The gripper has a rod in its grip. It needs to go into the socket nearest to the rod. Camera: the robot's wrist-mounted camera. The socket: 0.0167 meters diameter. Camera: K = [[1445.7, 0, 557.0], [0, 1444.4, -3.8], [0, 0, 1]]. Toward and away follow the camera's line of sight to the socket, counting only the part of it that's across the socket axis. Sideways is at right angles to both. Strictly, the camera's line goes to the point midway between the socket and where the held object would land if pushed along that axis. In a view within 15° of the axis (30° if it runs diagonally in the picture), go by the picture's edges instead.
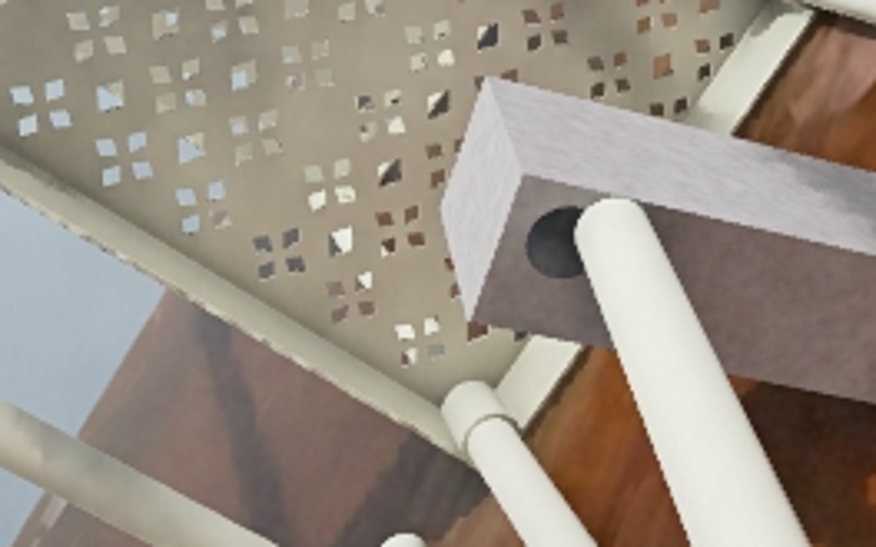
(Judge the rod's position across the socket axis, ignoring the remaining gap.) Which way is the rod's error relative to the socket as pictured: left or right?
Right
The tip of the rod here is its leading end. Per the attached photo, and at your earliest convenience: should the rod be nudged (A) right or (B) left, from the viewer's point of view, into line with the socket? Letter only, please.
B
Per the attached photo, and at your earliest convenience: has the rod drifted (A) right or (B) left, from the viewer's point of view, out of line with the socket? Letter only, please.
A
